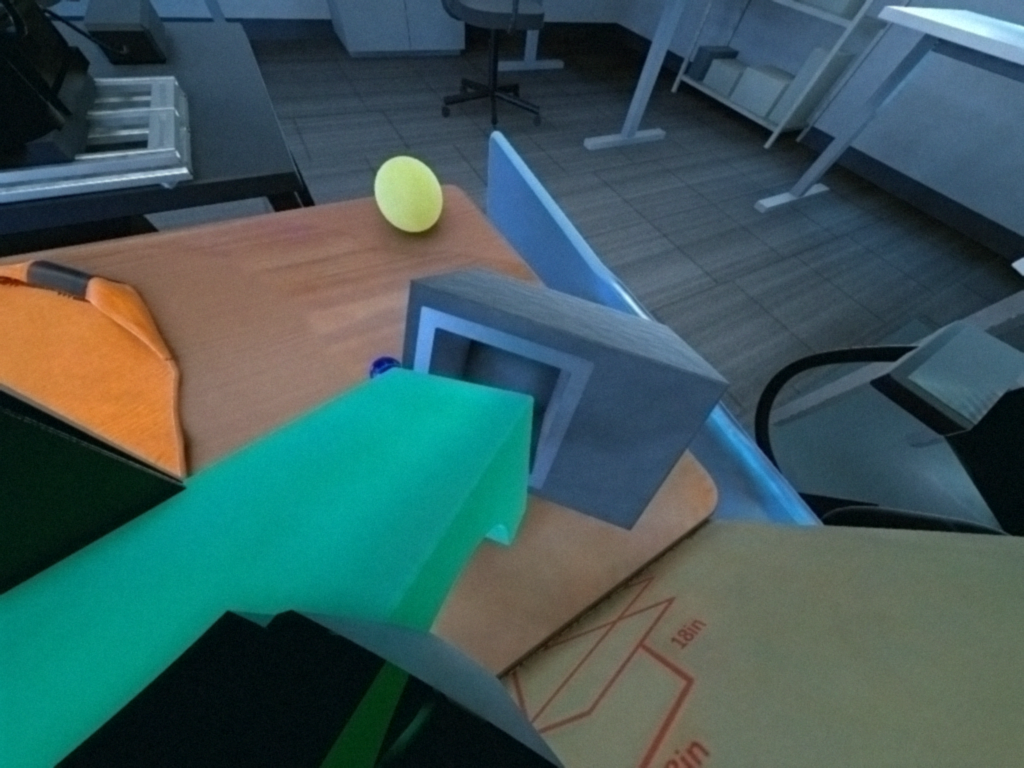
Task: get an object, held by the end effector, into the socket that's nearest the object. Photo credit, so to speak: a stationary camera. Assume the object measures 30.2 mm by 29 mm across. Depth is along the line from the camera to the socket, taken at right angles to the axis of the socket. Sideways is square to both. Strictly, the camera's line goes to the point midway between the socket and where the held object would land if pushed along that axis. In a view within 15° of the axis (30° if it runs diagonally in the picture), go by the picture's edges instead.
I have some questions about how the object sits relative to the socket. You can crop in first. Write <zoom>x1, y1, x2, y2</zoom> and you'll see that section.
<zoom>200, 170, 750, 720</zoom>
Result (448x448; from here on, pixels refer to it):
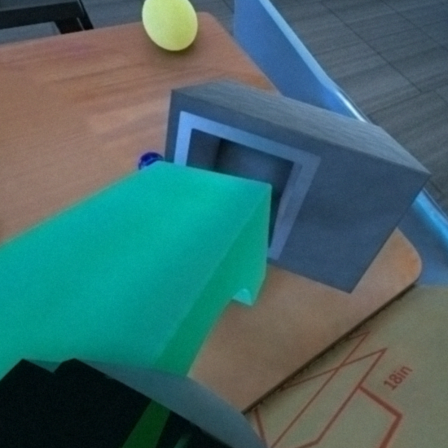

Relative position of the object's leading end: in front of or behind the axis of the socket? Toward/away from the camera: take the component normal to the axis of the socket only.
In front

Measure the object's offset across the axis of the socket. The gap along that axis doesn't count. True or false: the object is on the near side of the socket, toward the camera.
True

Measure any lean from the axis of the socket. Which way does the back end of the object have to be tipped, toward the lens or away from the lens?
Toward the lens

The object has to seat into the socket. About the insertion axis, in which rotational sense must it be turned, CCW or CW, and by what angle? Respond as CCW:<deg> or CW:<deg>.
CW:13

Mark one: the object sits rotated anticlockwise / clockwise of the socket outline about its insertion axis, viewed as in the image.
anticlockwise

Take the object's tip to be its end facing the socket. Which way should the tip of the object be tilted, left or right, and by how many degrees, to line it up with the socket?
Left, 7 degrees

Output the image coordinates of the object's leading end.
(214, 219)

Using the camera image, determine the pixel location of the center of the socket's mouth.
(233, 192)

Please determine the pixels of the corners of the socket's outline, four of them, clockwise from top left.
(191, 127), (303, 164), (269, 248), (178, 215)

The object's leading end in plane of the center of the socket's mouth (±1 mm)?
No

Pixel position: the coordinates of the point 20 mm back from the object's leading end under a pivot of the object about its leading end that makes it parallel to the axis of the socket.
(177, 278)

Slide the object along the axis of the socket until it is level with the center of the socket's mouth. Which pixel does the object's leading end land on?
(234, 186)

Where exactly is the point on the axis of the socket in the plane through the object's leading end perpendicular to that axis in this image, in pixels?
(214, 226)
